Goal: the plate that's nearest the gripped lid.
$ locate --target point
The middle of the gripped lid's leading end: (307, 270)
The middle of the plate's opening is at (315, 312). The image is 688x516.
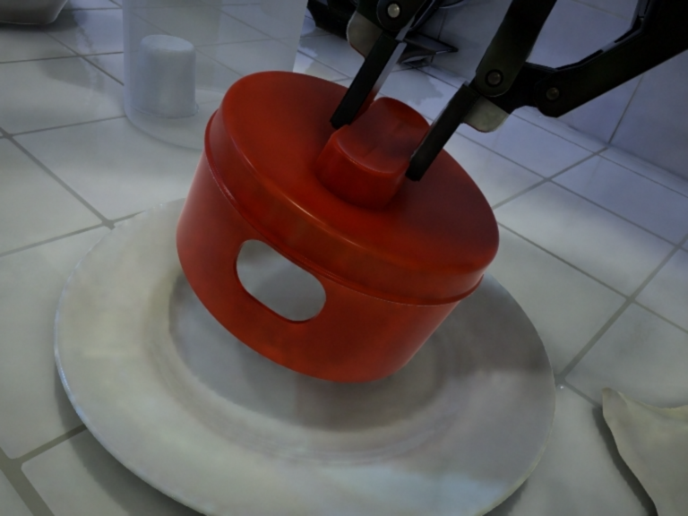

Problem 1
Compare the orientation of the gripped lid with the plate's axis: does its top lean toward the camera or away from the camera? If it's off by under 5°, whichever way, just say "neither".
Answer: neither
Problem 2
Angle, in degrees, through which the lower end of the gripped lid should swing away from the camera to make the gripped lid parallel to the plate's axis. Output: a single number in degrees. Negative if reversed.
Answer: -1
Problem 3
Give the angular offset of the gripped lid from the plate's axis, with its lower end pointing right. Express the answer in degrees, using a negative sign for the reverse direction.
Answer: -14
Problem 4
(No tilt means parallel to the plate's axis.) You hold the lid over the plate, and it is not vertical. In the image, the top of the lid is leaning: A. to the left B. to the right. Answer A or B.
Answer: B
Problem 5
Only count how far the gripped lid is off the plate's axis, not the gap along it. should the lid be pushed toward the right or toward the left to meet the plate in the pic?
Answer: toward the right
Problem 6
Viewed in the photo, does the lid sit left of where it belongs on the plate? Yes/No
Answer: Yes
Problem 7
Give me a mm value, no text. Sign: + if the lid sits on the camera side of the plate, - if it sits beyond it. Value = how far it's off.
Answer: -9.2
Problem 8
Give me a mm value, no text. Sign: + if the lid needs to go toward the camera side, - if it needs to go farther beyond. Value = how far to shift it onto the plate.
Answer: 9.2
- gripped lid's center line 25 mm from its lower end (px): (332, 228)
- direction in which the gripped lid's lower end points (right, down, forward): [-0.45, 0.71, 0.55]
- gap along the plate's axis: 14.5 mm
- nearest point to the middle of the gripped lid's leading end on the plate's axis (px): (321, 286)
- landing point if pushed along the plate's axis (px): (302, 295)
